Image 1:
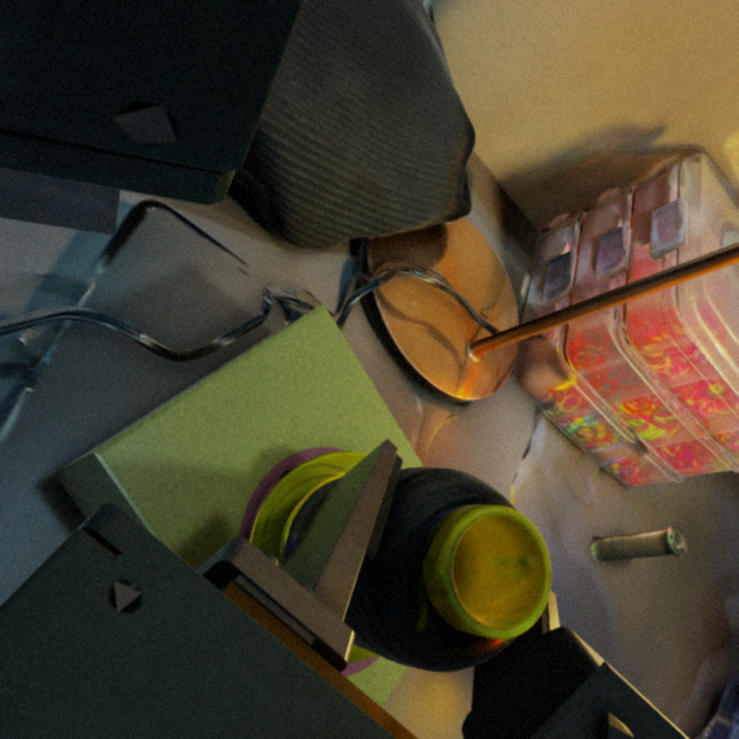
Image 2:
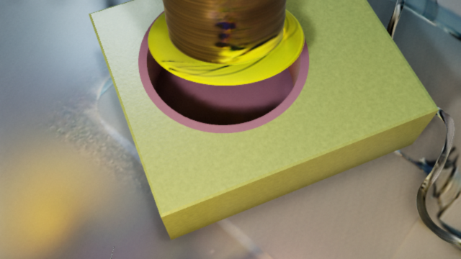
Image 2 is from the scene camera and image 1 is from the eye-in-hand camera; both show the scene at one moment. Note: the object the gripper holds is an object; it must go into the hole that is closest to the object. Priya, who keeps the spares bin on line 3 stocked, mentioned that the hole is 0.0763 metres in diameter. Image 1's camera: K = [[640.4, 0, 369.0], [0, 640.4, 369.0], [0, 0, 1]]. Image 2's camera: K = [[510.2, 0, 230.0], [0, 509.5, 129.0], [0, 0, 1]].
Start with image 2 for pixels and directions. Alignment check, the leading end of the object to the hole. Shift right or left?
Left
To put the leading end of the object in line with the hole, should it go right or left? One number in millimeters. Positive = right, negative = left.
-1.4
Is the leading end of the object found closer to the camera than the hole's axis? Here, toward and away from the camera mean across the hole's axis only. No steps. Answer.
No
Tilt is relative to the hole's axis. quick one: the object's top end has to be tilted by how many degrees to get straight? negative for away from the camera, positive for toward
+19°
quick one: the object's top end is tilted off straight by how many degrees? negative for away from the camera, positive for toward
-19°
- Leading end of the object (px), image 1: (349, 552)
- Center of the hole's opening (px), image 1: (335, 556)
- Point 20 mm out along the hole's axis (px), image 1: (369, 552)
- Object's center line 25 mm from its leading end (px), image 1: (375, 555)
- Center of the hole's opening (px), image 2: (223, 56)
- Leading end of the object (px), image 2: (226, 36)
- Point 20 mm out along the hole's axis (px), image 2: (223, 31)
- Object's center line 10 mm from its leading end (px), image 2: (225, 18)
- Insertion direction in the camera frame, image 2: [0.00, 0.43, 0.90]
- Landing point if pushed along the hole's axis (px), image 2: (226, 51)
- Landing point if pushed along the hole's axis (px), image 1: (328, 555)
